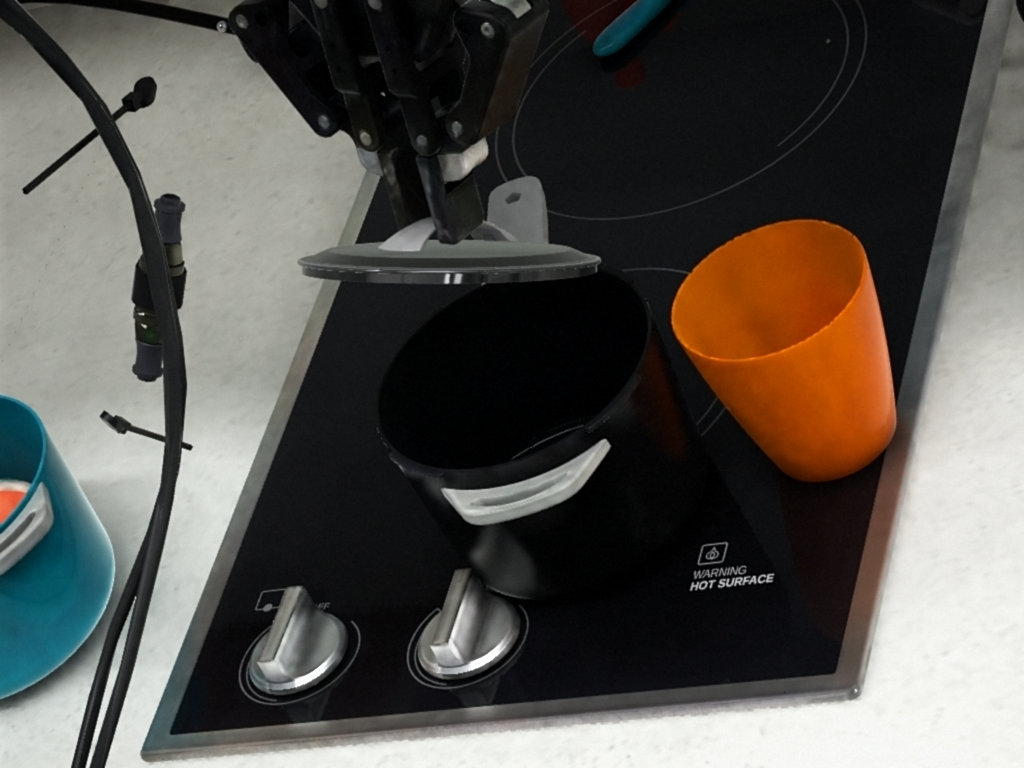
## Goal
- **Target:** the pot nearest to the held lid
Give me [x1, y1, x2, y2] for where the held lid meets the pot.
[120, 70, 660, 610]
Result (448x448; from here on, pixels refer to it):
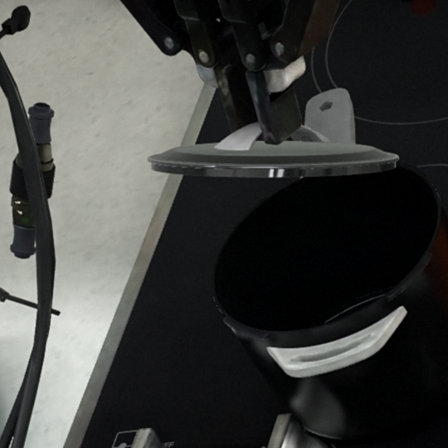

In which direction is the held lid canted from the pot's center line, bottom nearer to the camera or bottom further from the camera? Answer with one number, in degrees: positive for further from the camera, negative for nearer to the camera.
-30

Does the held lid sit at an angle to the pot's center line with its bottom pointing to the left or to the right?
left

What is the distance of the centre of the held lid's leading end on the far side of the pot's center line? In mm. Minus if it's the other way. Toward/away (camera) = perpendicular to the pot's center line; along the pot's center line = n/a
-4.0

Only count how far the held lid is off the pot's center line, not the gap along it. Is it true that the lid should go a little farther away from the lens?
Yes

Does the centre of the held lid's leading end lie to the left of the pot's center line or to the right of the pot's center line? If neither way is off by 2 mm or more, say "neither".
left

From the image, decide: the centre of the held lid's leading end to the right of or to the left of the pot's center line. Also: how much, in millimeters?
4.7 mm left
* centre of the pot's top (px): (325, 244)
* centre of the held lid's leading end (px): (273, 167)
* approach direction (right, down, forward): [0.37, 0.71, 0.60]
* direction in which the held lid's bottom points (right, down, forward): [0.00, 0.99, 0.11]
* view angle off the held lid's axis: 86°
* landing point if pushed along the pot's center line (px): (318, 254)
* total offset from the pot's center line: 6.2 mm
